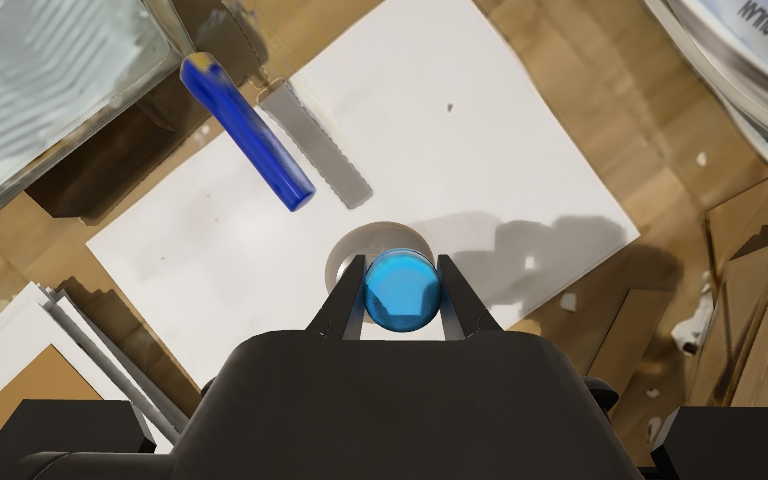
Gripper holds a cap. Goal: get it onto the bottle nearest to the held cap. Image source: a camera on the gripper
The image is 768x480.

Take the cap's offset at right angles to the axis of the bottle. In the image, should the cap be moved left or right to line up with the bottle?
Left
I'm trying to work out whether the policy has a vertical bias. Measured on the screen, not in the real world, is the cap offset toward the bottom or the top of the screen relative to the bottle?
Top
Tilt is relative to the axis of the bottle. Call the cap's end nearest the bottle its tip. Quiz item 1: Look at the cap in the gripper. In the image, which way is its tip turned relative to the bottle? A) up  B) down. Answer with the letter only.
A
